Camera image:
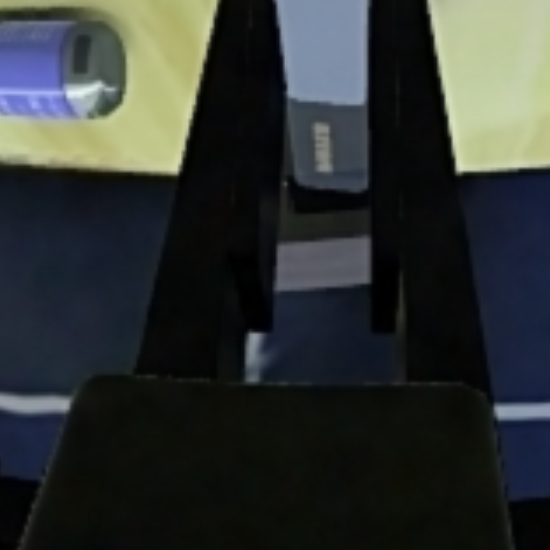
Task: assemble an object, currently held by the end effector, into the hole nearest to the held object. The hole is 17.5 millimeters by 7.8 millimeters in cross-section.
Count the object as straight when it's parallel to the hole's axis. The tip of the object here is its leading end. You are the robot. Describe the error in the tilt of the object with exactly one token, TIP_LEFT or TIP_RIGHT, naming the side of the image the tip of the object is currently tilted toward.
TIP_LEFT
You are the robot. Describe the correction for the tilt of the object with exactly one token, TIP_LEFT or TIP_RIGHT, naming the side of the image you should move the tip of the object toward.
TIP_RIGHT
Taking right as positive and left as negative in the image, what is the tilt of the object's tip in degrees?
-1.9°
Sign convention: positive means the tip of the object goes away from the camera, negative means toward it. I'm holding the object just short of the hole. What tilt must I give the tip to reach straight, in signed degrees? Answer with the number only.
7.3
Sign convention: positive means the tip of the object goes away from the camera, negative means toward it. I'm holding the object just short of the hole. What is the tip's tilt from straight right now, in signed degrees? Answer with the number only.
-7.3
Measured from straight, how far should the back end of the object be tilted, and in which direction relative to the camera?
7.3°, toward the camera
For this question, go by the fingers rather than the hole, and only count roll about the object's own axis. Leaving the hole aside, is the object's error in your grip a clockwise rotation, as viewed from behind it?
Yes
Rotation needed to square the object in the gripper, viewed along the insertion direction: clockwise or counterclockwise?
Counterclockwise
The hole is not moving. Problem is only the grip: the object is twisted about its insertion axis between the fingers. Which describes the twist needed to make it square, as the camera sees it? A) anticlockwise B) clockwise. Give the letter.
A
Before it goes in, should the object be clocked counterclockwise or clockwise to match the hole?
counterclockwise
